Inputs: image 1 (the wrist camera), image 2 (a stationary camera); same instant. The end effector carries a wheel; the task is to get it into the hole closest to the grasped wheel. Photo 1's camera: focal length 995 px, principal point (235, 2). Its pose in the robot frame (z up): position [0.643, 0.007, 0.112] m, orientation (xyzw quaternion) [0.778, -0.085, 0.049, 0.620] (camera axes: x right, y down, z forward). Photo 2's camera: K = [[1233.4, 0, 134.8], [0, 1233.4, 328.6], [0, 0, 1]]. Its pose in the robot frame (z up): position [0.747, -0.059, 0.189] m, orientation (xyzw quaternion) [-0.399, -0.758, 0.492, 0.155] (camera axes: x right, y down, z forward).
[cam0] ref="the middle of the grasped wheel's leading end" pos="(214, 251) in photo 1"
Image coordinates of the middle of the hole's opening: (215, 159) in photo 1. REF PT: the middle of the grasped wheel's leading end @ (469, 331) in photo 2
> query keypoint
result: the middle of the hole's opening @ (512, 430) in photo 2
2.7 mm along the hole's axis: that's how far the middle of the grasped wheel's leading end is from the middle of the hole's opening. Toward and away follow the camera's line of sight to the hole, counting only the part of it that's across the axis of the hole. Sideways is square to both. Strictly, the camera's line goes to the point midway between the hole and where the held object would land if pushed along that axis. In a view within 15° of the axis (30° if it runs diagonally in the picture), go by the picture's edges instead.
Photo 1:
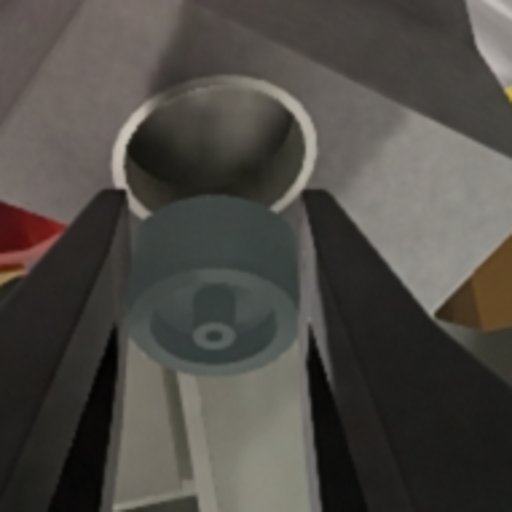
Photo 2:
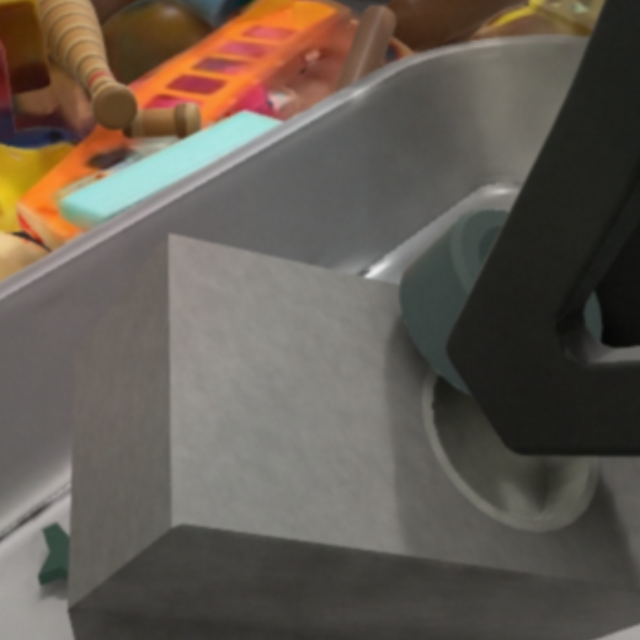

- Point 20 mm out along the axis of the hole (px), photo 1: (242, 285)
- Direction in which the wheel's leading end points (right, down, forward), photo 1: [-0.01, -0.57, 0.82]
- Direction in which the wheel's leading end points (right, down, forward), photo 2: [-0.45, 0.54, 0.72]
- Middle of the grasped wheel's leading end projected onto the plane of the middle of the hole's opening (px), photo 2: (455, 341)
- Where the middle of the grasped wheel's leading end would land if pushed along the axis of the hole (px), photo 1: (211, 235)
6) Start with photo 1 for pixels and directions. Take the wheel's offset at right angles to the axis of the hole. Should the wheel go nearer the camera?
Yes
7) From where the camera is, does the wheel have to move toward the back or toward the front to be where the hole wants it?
front
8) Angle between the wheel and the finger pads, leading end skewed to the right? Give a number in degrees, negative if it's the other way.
0
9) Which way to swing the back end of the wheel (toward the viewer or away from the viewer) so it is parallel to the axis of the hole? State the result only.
Toward
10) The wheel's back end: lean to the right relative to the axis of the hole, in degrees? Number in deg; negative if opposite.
-9
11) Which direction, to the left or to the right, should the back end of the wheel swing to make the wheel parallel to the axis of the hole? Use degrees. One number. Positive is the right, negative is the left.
9
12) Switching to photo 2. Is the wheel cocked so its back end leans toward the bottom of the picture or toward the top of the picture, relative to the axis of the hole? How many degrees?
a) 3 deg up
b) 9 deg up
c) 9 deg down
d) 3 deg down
a
